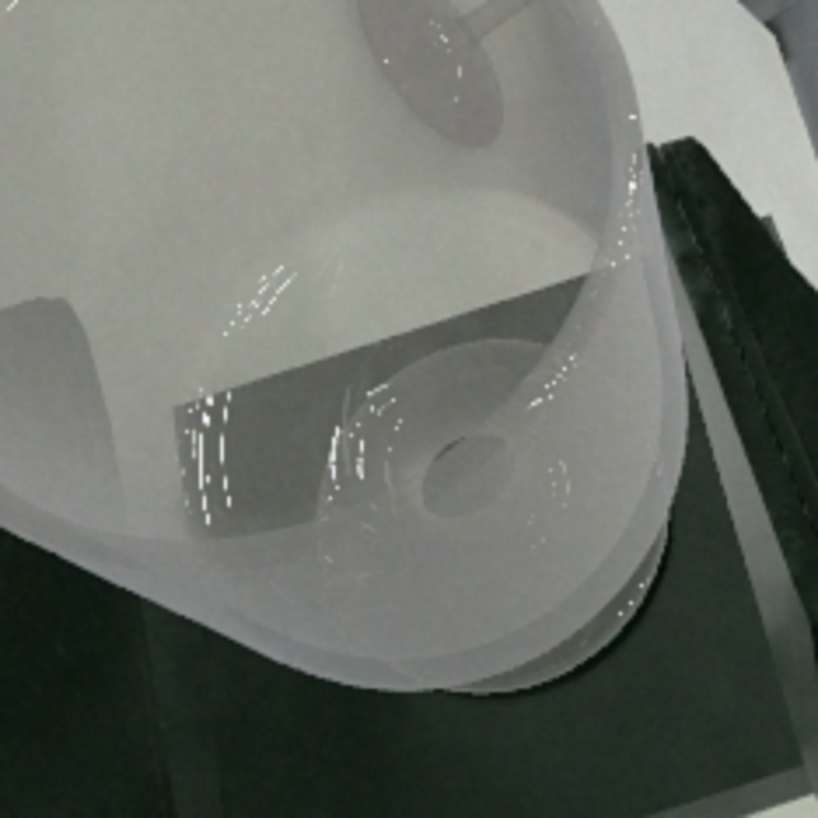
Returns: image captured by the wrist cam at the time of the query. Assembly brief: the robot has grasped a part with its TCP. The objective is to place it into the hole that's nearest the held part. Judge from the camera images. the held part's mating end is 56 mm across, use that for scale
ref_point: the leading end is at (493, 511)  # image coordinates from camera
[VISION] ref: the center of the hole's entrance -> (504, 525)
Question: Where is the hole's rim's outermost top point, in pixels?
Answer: (510, 369)
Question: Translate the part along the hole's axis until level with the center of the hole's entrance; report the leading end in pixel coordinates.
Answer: (515, 542)
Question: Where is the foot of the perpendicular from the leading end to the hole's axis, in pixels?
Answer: (482, 493)
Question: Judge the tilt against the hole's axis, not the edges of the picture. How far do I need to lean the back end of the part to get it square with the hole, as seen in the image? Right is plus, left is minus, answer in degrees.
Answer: -2°
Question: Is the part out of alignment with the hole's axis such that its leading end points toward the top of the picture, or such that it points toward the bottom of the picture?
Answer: up
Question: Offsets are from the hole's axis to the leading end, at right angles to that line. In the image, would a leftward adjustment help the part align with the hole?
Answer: Yes
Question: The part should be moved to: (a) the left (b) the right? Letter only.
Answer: a
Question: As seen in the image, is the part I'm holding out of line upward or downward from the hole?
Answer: downward
